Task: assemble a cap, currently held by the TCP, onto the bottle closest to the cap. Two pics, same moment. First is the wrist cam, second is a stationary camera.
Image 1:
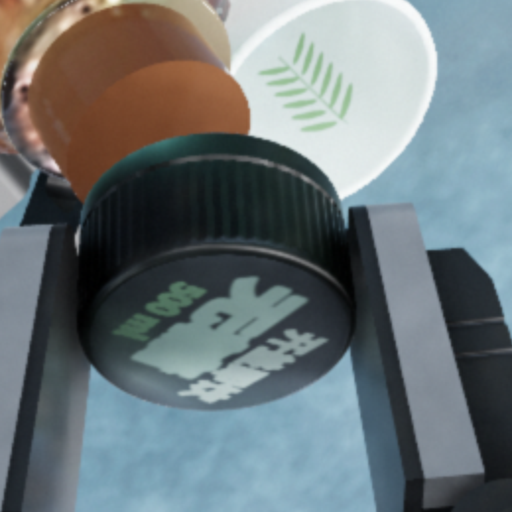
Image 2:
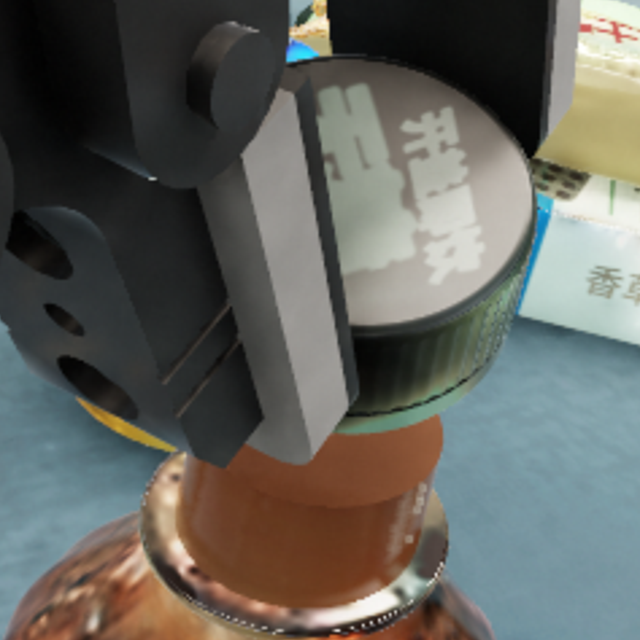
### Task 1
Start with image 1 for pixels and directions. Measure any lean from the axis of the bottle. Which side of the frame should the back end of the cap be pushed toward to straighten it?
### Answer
Right
